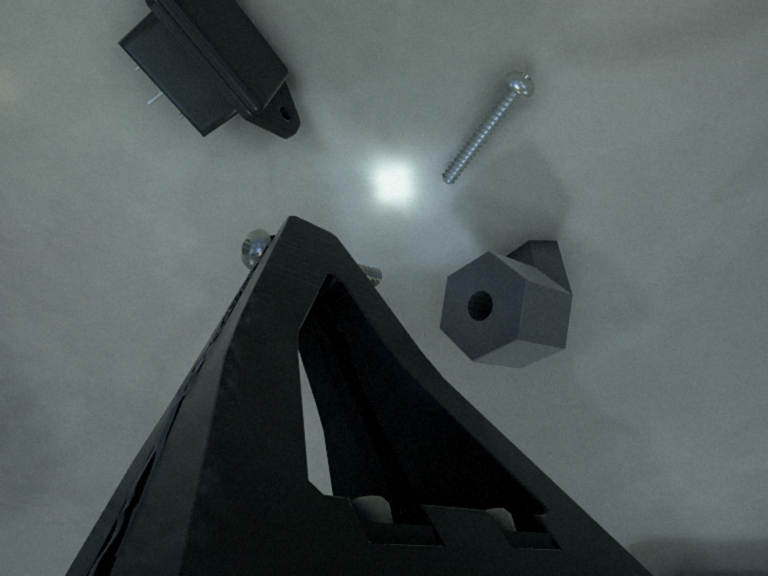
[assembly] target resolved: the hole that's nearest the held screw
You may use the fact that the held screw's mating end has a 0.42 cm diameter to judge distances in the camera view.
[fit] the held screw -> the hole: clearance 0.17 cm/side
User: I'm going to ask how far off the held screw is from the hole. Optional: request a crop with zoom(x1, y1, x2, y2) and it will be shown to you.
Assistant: zoom(320, 170, 540, 390)
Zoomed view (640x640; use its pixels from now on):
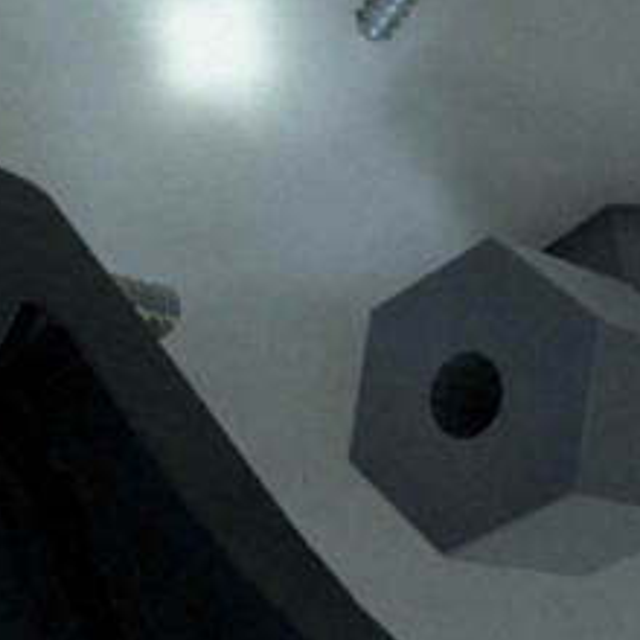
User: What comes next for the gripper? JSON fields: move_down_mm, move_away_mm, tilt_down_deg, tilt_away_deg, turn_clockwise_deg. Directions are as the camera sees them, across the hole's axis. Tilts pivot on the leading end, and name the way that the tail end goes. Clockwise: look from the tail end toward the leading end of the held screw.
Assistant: {"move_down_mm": 0.5, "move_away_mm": -7.9, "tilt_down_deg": -1, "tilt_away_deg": 0, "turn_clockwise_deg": 0}
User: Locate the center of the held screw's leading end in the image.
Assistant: (170, 314)
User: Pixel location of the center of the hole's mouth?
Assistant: (465, 394)
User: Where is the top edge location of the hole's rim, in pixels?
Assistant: (476, 351)
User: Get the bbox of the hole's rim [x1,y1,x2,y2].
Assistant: [430, 351, 502, 438]
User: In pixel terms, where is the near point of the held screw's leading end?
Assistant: (188, 318)
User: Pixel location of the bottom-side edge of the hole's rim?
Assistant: (454, 438)
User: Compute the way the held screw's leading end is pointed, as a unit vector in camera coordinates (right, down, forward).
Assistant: [0.71, 0.15, 0.68]
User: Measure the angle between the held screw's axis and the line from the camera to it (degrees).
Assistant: 48
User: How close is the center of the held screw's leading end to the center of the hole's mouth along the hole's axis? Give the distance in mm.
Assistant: 28.0 mm
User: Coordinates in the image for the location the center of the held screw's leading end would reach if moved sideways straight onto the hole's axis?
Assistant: (238, 338)
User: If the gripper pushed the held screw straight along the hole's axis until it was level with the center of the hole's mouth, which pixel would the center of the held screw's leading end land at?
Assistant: (397, 371)
